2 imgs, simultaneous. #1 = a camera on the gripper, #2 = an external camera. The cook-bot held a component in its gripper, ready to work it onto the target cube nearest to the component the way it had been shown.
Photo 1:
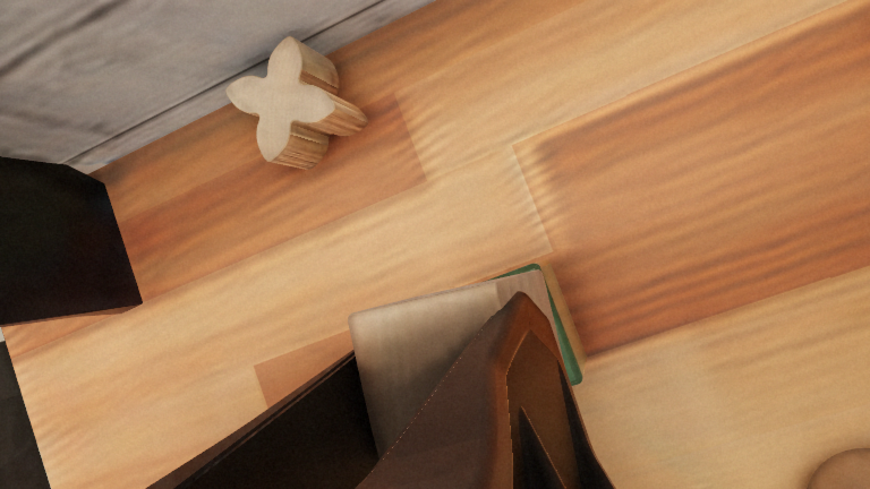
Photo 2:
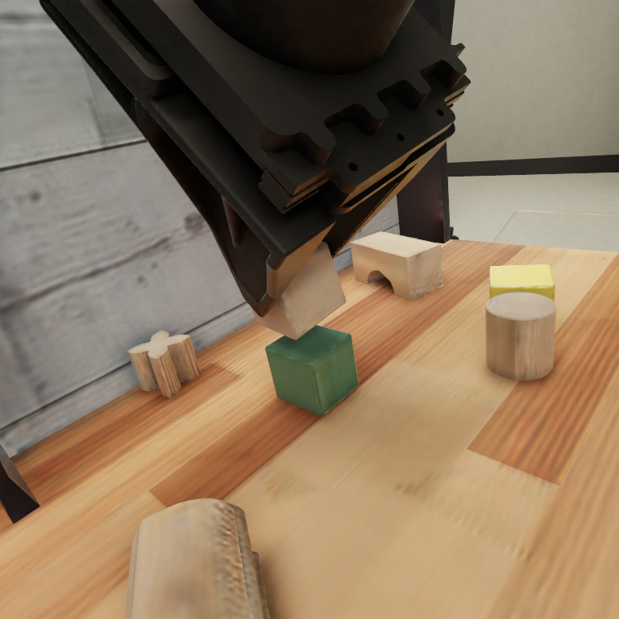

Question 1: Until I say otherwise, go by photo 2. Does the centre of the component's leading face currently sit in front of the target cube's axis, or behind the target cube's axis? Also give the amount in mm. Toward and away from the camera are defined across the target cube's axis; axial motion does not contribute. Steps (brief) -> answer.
Photo 2: leading end at [301, 313], target cube at [307, 340]
Photo 1: leading end at [492, 350], target cube at [503, 341]
Let g be the gap along the axis, d the offset away from photo 2's camera, and s the offset to the right in photo 2
s ≈ -0.3 mm
In photo 2 it looks 11.7 mm out along the axis: 0.88 g + 0.47 d = 11.7
In photo 1 it looks 2.9 mm out along the axis: 0.23 g - 0.9 d - 0.38 s = 2.9
Solving: g = 13.2 mm, d = 0.3 mm
Final answer: 0.3 mm behind
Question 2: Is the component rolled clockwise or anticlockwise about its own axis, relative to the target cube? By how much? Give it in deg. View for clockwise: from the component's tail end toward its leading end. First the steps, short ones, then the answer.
Across its leading end, its midline runs from [276, 332] to [325, 296]
Matched to the target cube, that would run from [279, 333] to [322, 296]
So it's rolled about 8° clockwise
Final answer: 8 deg clockwise
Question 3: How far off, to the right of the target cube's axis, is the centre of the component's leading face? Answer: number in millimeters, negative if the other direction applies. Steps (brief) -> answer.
Leading end at [301, 313], target cube at [307, 340]
Gap along the axis ≈ 13.1 mm
Pushed straight on, it lands at [306, 339]
Its miss has a component of 0.7 px to the left
Scale that way ≈ 2.21 px/mm
Offset = 0.7 / 2.21 = 0.3 mm
Final answer: -0.3
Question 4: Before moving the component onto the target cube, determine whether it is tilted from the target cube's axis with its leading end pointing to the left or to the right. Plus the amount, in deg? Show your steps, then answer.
Leading end at [301, 313]
10 mm back along its center line: [294, 294]
If it were straight, that would be at [297, 293]
The difference has a component of 3.4 px to the left
At about 2.32 px/mm, that's 3.4 / 2.32 = 1.5 mm
Its tail end leans asin(1.5 / 10) = 9° that way, so its leading end points to the right
Final answer: 9 deg right
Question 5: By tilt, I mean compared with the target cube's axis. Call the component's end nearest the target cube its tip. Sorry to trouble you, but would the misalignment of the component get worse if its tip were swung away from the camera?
Yes
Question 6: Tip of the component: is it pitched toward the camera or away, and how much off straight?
Away, 5°
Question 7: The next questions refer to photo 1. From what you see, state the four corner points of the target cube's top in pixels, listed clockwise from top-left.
[425, 302], [537, 260], [585, 383], [469, 420]
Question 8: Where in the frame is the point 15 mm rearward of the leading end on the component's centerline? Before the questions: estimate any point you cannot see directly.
[466, 365]
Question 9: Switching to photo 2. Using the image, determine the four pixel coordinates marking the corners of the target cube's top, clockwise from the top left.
[262, 346], [305, 320], [352, 332], [310, 363]
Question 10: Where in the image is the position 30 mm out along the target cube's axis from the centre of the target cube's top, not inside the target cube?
[295, 278]
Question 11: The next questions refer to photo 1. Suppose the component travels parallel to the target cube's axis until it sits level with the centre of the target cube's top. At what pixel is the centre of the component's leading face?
[502, 340]
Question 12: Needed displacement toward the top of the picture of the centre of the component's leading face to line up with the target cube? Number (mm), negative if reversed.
-0.4
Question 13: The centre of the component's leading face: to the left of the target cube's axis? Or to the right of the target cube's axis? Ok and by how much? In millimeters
0.2 mm left
